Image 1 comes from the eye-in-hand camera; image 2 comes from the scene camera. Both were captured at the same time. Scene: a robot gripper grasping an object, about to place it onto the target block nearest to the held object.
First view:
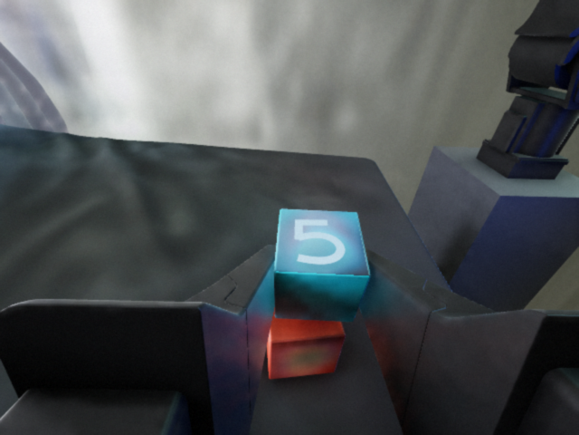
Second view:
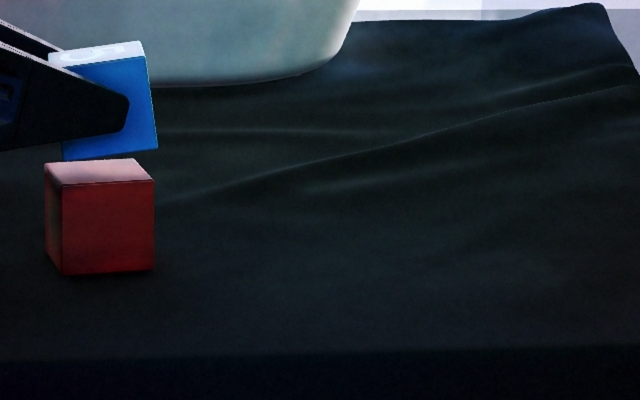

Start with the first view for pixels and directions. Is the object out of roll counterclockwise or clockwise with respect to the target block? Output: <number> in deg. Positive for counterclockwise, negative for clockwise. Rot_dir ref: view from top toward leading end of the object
-9

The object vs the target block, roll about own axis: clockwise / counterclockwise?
Clockwise

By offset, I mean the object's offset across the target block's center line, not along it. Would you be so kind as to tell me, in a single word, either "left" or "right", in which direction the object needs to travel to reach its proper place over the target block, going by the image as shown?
left

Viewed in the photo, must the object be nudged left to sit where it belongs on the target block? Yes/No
Yes

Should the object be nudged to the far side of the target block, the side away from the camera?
No

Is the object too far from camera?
Yes

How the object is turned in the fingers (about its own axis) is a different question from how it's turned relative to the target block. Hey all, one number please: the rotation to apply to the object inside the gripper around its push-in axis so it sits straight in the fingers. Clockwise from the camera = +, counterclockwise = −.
-2°

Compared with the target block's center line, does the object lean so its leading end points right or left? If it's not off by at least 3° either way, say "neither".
neither

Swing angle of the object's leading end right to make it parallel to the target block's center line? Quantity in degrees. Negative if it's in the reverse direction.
-1

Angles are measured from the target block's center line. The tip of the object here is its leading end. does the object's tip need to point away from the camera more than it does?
no

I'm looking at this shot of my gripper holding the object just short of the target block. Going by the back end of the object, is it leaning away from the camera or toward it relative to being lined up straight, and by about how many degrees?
Toward the camera, 8°
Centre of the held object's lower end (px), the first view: (313, 286)
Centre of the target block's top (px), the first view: (302, 306)
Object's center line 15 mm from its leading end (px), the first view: (316, 264)
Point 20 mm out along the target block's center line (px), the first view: (307, 273)
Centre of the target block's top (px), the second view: (98, 170)
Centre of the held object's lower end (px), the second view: (108, 146)
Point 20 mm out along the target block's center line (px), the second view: (98, 109)
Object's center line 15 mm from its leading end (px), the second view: (102, 100)
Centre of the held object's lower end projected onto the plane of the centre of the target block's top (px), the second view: (108, 173)
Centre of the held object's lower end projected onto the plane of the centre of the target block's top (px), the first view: (310, 300)

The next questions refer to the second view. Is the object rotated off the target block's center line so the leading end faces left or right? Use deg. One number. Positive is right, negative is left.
8
